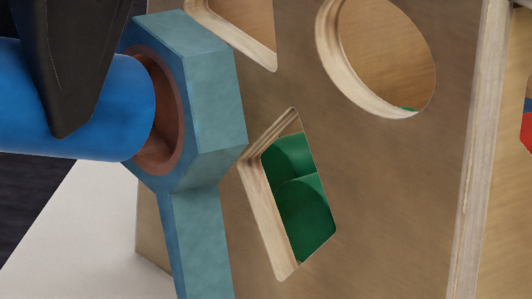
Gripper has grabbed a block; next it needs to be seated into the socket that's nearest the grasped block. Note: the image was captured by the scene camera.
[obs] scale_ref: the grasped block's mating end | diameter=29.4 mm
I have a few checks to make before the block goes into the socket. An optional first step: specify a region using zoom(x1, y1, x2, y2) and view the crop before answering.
zoom(0, 0, 260, 260)
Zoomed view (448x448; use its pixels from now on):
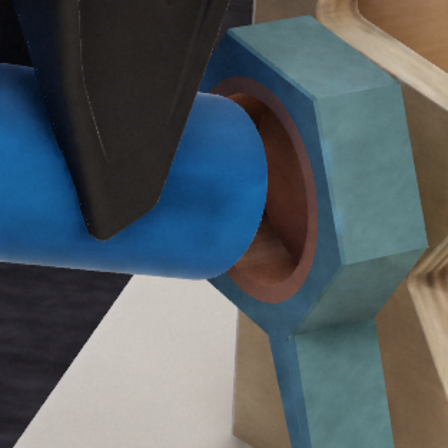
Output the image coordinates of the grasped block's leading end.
(205, 187)
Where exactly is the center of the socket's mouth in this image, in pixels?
(253, 190)
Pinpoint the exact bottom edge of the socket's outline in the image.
(273, 285)
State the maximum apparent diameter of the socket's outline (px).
195 px
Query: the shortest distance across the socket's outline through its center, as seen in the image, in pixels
100 px
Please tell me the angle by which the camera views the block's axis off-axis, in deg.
48 deg
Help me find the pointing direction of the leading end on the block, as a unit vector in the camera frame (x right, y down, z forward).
[0.69, 0.08, 0.72]
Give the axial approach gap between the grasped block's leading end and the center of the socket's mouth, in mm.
9 mm
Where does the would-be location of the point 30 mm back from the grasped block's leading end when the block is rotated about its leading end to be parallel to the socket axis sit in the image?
(38, 220)
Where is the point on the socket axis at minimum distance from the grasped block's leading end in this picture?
(207, 199)
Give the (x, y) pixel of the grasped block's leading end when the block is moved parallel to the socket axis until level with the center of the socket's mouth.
(252, 178)
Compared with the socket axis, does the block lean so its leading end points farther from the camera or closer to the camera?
Farther
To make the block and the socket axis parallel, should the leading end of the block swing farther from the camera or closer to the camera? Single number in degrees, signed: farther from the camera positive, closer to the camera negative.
-13
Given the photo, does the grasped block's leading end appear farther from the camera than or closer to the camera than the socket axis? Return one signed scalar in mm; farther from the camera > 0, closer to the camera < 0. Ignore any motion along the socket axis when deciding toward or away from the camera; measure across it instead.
0
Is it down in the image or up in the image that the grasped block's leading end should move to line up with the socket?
Down
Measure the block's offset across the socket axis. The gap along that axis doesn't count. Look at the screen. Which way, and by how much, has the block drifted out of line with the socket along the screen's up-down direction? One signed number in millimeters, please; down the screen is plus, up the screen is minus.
-2 mm
